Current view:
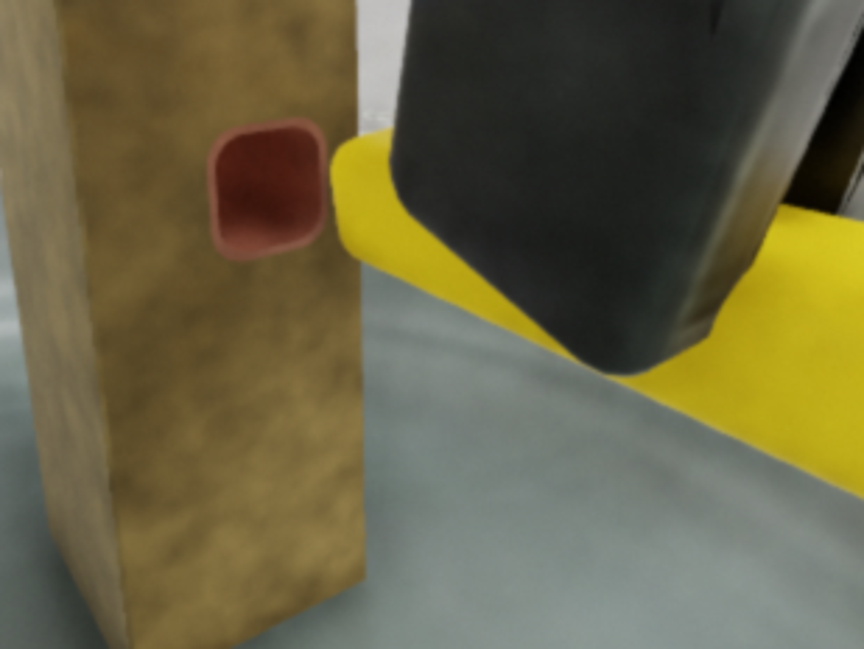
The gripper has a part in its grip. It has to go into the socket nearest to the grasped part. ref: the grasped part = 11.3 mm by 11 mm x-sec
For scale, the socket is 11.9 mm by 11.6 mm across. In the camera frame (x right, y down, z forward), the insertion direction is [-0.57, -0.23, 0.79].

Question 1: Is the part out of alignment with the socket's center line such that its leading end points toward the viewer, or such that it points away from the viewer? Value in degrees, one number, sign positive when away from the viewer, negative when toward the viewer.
1

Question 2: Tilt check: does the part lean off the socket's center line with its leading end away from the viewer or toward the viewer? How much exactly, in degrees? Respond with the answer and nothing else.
Away, 1 degree

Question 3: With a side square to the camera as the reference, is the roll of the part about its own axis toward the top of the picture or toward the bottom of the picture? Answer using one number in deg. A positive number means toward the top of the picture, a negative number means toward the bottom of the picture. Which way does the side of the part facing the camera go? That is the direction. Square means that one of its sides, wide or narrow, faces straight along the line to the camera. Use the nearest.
-32

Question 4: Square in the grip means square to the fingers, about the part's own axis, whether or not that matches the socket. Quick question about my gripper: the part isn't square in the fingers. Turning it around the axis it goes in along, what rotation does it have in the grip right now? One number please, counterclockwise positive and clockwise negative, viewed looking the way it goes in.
3°

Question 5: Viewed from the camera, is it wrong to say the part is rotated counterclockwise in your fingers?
No

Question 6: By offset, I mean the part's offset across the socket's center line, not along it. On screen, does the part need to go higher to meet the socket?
No

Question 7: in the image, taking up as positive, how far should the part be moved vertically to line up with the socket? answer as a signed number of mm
-4.0 mm

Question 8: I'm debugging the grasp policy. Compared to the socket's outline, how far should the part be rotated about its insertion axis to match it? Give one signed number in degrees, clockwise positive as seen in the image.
7°

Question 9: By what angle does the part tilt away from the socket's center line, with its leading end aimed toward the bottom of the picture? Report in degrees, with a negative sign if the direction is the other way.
1

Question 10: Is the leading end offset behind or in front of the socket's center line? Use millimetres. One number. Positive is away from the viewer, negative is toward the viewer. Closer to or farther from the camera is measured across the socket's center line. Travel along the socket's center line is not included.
3.2

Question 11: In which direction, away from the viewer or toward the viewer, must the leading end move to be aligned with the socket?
Toward

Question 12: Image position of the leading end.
(372, 185)

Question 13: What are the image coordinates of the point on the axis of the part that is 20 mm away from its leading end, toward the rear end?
(531, 239)

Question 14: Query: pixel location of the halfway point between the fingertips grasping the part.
(609, 238)

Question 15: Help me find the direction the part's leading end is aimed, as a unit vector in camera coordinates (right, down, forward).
[-0.56, -0.21, 0.80]

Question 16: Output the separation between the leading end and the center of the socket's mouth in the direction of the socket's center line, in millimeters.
10.7 mm

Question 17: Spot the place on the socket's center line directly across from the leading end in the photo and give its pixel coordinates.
(329, 216)

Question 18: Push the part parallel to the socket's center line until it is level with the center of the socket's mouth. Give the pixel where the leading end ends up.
(310, 162)

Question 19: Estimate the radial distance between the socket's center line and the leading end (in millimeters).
5.1 mm
